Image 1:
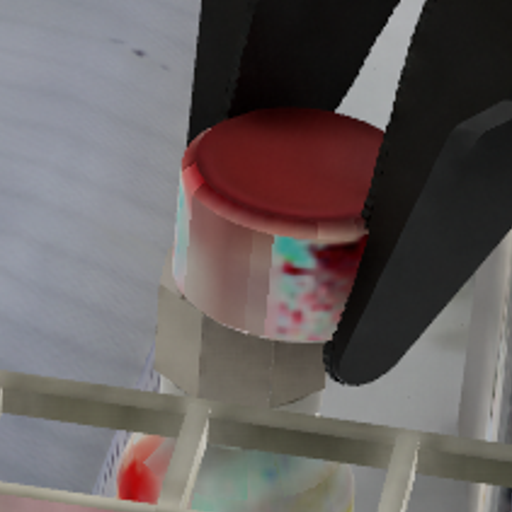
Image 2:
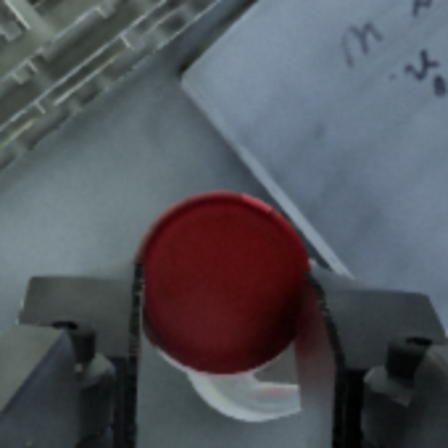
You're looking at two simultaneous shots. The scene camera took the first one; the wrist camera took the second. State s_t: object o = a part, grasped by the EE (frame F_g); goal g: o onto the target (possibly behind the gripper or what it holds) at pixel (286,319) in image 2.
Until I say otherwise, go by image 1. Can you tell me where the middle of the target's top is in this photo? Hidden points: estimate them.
[249, 275]

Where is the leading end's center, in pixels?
[292, 280]

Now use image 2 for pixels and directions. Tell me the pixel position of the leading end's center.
[218, 290]

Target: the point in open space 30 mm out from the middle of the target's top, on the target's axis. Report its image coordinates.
[312, 299]

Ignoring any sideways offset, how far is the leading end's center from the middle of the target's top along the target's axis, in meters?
0.0051 m

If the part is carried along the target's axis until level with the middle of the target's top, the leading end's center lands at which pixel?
[216, 294]

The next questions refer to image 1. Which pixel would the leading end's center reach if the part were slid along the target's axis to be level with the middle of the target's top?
[289, 326]

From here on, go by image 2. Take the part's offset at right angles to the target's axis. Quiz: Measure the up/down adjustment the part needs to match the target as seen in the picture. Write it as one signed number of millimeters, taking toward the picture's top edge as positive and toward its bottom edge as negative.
-3.3 mm

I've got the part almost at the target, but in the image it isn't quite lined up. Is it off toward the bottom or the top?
top

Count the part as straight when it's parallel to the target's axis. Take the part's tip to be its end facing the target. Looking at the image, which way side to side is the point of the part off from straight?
Right

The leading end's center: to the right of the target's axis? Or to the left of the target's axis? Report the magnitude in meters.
left, 0.0094 m
